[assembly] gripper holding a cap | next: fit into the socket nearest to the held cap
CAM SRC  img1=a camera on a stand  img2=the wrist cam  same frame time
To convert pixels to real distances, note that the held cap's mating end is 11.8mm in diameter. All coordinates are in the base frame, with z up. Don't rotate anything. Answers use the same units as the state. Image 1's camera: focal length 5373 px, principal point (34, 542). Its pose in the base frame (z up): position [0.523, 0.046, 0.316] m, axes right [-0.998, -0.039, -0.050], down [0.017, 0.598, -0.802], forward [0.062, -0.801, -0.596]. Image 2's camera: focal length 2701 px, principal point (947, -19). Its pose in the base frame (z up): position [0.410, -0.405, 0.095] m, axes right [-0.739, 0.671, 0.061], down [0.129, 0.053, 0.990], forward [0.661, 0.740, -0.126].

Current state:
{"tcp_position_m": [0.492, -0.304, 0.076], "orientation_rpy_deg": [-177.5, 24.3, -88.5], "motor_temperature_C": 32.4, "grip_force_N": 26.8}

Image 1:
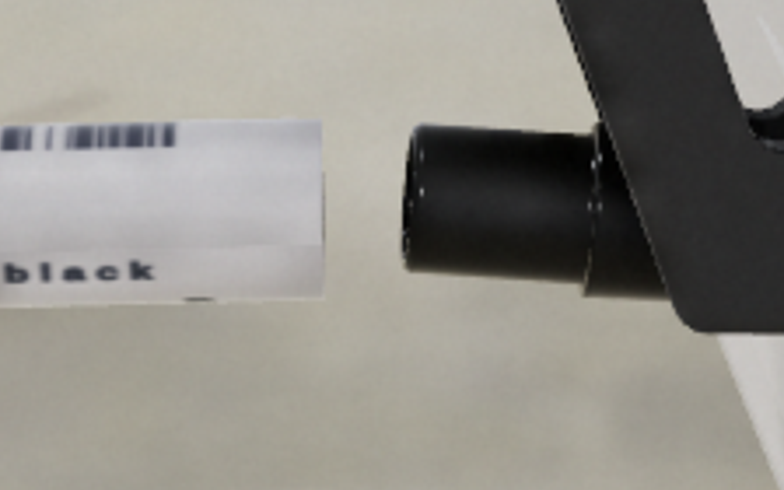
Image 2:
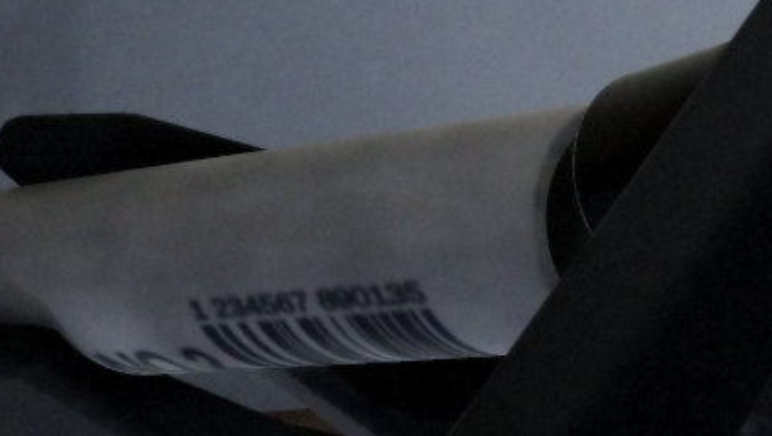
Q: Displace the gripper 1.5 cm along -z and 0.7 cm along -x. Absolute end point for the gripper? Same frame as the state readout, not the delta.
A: [0.485, -0.304, 0.061]
